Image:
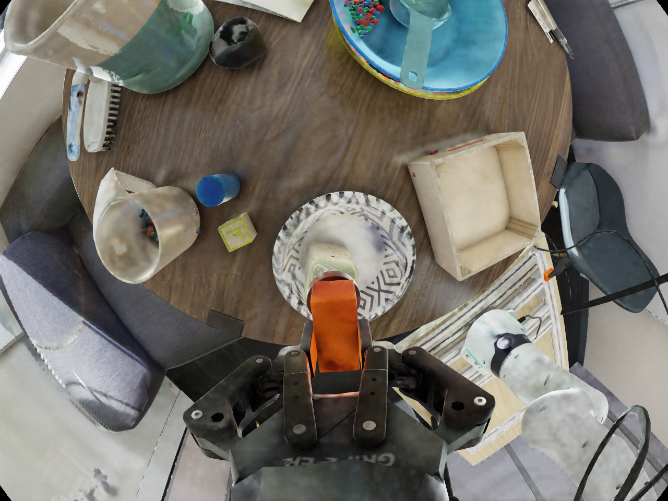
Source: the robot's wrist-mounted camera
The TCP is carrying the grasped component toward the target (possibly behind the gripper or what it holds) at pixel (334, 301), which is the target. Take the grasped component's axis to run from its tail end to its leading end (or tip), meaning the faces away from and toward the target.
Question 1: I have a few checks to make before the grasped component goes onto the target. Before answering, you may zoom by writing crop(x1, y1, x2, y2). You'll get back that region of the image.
crop(270, 230, 400, 360)
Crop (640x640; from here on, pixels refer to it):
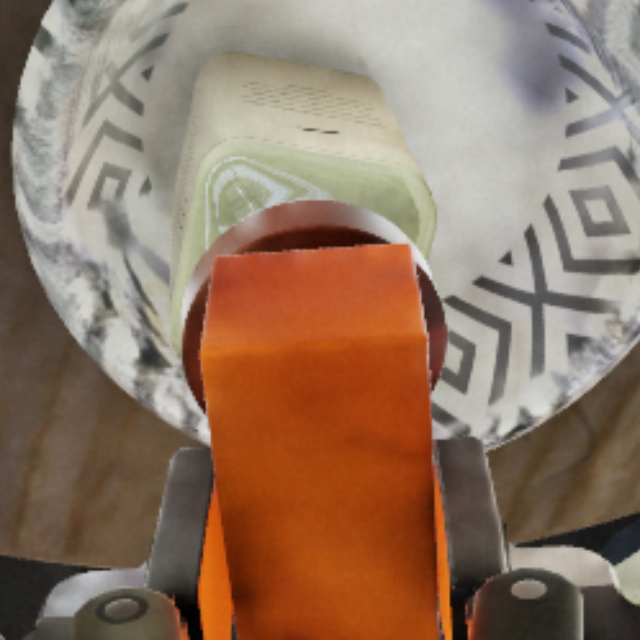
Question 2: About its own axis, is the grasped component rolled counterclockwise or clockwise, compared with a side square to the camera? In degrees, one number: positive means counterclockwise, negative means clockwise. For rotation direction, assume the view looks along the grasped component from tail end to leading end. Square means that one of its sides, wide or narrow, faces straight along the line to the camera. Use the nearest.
+3
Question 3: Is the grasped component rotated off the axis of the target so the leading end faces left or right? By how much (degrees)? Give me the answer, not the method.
right, 5°
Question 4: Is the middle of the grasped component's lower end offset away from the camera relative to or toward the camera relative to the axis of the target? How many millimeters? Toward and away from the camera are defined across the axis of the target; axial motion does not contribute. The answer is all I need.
away, 3.1 mm
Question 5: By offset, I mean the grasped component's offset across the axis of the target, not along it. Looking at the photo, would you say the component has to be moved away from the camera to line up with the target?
No
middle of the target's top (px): (316, 350)
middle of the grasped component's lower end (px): (326, 424)
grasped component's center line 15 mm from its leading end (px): (328, 479)
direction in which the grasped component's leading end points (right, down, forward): [-0.01, -0.31, 0.95]
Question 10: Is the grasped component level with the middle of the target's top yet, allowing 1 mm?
no
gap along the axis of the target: 18.4 mm
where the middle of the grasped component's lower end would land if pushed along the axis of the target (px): (314, 367)
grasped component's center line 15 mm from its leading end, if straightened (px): (337, 477)
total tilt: 5°
